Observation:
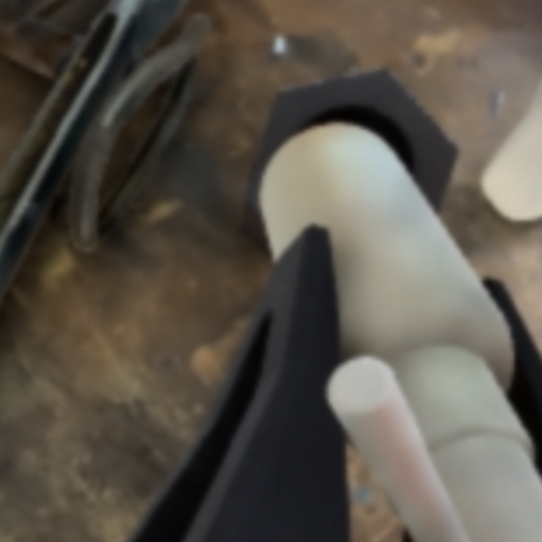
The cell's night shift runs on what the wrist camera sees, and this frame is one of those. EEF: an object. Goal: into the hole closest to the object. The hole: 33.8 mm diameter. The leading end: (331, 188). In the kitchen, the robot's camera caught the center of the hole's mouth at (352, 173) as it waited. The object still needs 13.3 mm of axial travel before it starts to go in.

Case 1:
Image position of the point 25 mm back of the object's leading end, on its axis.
(353, 239)

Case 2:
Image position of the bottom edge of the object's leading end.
(327, 250)

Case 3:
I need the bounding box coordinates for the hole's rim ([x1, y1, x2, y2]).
[284, 105, 420, 240]

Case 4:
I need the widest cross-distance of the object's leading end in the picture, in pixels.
141

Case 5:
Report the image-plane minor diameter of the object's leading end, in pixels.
126

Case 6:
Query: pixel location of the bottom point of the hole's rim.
(352, 241)

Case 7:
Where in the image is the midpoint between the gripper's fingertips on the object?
(393, 267)

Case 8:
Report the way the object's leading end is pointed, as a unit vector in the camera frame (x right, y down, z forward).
[-0.19, -0.29, 0.94]

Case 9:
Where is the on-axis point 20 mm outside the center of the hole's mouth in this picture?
(359, 184)

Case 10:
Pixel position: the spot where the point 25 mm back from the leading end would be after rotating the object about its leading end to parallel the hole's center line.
(337, 205)

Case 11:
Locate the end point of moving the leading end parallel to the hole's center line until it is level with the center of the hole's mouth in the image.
(328, 181)

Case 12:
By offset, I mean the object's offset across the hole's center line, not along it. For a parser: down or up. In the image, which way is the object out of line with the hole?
down

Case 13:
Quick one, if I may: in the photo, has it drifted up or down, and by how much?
Down, 1.8 mm

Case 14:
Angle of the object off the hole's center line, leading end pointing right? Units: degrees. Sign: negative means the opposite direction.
-8

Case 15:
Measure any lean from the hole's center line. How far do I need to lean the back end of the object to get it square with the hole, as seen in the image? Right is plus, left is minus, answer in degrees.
-8°

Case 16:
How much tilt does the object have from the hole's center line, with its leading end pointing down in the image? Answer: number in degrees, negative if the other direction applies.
-17

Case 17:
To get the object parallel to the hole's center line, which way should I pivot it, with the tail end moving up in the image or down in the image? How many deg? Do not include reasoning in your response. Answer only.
17° up

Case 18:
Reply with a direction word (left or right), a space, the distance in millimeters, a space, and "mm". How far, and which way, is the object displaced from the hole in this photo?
left 6.0 mm

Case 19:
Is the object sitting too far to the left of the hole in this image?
Yes
